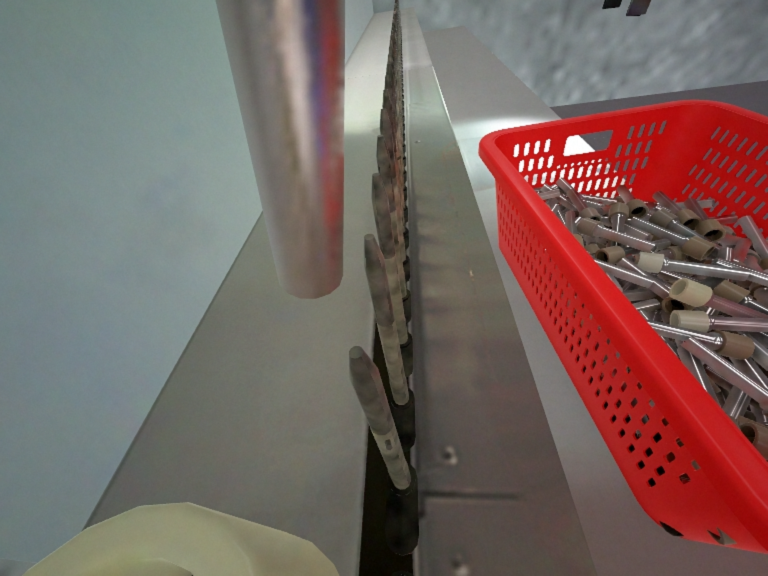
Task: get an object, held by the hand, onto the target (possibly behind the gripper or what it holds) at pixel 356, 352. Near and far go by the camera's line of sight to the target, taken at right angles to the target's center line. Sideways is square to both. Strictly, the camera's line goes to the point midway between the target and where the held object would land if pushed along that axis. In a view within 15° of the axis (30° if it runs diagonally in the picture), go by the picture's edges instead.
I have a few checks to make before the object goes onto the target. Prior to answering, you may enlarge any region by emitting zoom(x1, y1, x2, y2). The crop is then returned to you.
zoom(60, 80, 420, 440)
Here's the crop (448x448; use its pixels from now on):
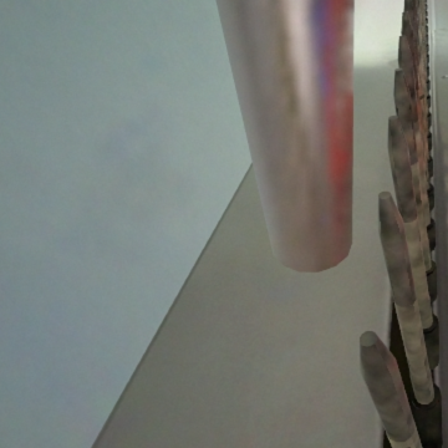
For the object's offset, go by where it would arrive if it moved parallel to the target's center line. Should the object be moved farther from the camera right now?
Yes
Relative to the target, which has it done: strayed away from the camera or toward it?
toward
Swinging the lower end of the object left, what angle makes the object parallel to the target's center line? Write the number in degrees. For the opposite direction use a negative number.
-11
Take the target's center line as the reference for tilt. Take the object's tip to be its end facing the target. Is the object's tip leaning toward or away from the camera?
It's leaning away from the camera.
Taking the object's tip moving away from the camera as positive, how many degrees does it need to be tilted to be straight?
-7°
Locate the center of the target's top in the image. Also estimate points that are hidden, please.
(368, 338)
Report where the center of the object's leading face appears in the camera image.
(312, 242)
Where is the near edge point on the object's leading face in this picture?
(322, 271)
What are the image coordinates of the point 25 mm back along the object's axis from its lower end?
(295, 78)
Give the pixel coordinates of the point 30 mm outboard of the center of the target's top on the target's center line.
(332, 238)
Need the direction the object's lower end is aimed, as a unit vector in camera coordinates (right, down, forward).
[-0.11, 0.66, 0.74]
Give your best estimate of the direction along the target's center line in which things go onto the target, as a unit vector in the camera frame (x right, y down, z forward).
[0.13, 0.69, 0.72]
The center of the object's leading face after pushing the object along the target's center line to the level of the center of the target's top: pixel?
(356, 347)
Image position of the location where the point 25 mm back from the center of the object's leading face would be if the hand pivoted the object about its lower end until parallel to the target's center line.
(242, 74)
